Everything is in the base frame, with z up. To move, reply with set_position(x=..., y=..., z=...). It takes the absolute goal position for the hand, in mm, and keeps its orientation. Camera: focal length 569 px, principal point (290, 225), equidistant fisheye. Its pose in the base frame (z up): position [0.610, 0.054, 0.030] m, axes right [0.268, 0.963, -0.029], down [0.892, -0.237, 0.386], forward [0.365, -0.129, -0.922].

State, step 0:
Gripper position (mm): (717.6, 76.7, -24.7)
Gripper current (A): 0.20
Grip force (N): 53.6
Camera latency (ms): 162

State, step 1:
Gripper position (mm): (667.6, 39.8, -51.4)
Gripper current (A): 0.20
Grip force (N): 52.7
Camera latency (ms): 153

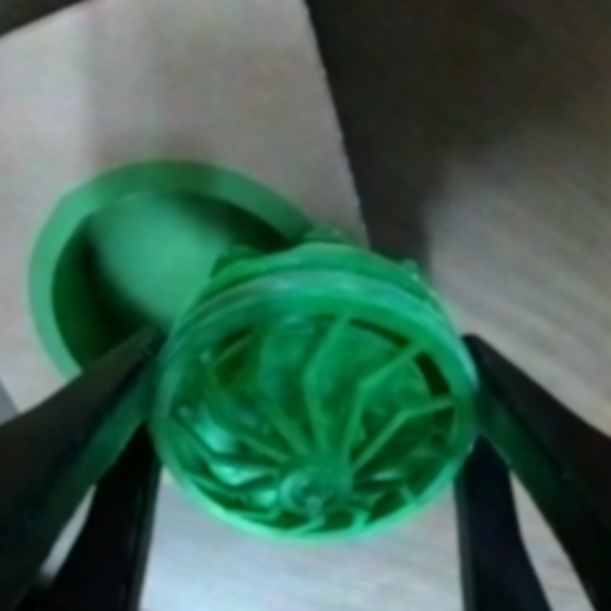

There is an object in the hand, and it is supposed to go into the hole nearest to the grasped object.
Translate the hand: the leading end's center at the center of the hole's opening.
set_position(x=656.4, y=17.7, z=-53.3)
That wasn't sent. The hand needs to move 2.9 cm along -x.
set_position(x=638.6, y=39.8, z=-51.4)
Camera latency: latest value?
153 ms
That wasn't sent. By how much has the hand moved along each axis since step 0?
(-50.0, -36.9, -26.7)
